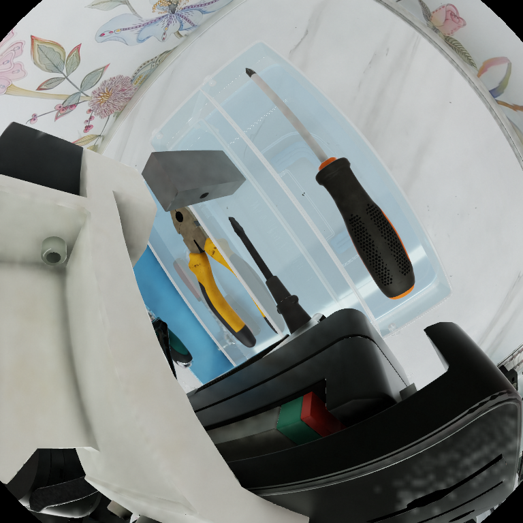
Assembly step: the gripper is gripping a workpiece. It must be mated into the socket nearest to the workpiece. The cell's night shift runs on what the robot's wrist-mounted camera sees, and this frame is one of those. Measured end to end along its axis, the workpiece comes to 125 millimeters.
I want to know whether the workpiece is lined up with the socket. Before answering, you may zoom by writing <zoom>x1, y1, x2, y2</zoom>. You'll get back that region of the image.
<zoom>170, 170, 270, 270</zoom>
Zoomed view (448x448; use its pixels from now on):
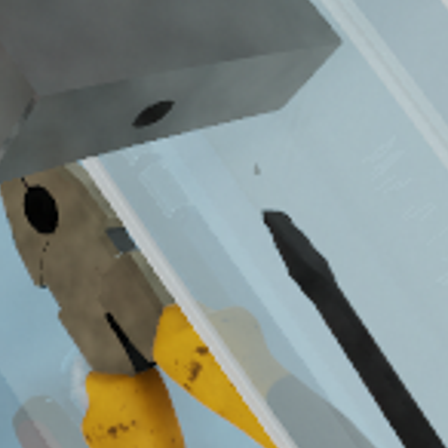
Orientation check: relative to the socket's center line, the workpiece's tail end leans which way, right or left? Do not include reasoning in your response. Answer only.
left
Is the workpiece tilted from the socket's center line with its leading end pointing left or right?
right
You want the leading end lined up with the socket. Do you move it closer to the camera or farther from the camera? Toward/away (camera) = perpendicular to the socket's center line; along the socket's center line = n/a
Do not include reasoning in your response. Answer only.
closer
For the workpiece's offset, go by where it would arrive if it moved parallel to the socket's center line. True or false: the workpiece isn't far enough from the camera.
False
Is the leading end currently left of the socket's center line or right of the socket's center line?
right
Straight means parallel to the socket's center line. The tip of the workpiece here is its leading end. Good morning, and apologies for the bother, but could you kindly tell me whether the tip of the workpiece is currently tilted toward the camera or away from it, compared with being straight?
Away
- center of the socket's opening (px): (153,113)
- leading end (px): (271,211)
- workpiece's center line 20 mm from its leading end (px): (339,316)
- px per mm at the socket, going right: 7.3
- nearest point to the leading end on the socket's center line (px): (234,223)
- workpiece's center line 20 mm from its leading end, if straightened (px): (356,324)
